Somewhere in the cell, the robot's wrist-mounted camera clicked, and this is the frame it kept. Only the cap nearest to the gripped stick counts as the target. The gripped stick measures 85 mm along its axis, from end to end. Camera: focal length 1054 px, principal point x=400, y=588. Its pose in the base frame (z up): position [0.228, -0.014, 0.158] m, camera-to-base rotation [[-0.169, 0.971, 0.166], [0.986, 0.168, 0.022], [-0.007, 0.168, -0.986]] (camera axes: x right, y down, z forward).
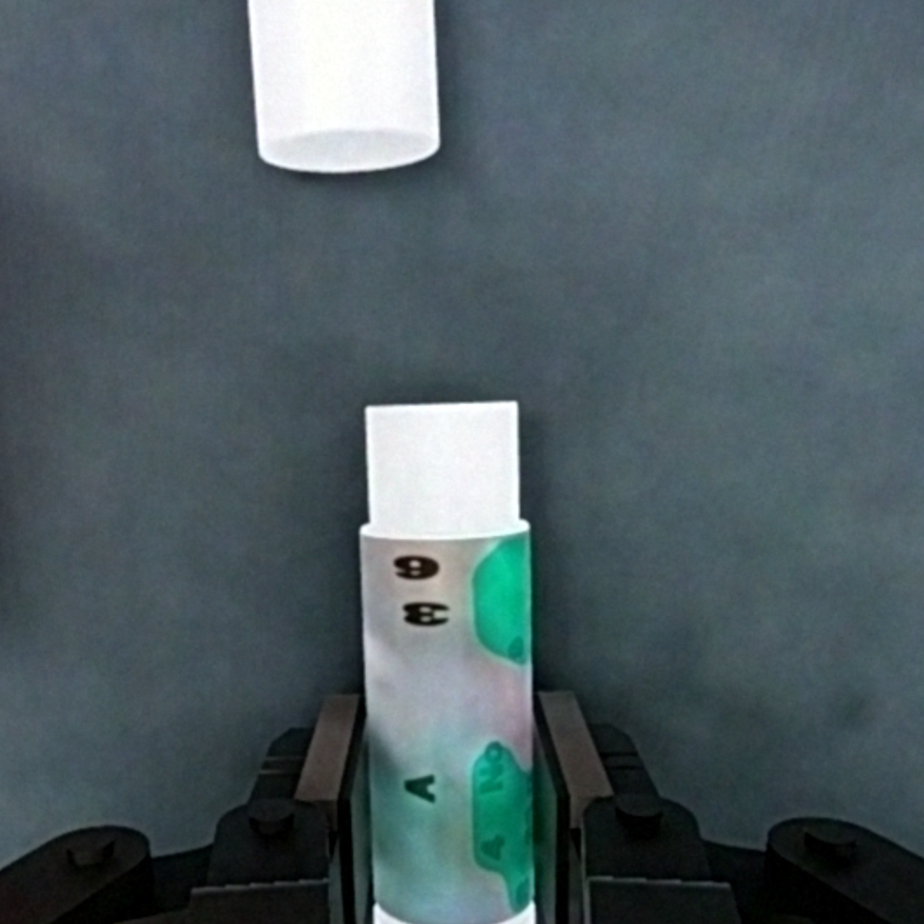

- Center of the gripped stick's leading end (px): x=441, y=404
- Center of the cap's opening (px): x=349, y=151
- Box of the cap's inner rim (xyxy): [271, 131, 426, 169]
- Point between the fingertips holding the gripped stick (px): x=450, y=773
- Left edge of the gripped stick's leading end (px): x=366, y=406
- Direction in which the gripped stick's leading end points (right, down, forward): [-0.03, -0.98, -0.17]
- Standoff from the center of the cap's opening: 33.3 mm
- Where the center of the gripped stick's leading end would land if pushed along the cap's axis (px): x=429, y=142
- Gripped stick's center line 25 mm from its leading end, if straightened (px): x=449, y=587
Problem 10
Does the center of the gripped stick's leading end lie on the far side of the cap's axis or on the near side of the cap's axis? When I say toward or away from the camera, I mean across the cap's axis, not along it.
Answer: Near side
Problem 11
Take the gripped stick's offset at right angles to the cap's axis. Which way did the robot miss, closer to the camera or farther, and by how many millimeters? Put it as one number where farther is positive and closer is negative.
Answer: -2.3 mm
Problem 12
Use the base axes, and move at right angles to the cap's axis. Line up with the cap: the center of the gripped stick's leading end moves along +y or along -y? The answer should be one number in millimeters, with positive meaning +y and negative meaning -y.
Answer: -10.2
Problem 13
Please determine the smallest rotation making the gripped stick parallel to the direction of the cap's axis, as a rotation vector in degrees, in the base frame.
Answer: [0, 0, 1]
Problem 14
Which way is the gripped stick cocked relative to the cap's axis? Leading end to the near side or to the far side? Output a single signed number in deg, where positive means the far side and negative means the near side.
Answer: 0
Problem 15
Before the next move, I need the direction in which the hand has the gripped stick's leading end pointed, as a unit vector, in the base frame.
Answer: [-0.98, -0.20, 0.00]
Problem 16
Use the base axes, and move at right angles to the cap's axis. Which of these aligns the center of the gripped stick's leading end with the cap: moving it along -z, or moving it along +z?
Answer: -z
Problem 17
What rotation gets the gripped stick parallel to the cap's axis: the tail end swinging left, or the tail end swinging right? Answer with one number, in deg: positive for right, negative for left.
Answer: 1
